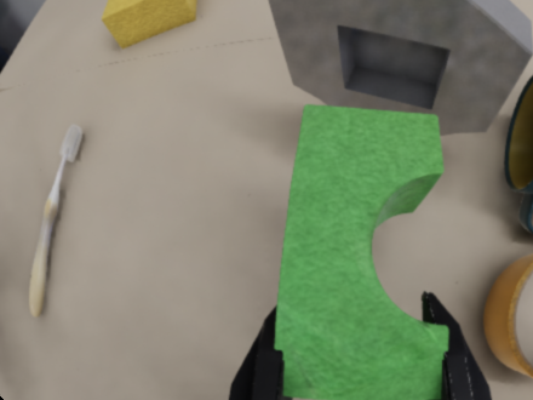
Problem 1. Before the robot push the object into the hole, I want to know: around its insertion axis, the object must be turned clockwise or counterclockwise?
Counterclockwise
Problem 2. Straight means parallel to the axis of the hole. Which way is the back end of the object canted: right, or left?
It's canted right.
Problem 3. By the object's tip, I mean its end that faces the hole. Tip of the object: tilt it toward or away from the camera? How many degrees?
Toward, 5°
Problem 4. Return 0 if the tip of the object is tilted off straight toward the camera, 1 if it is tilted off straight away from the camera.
1
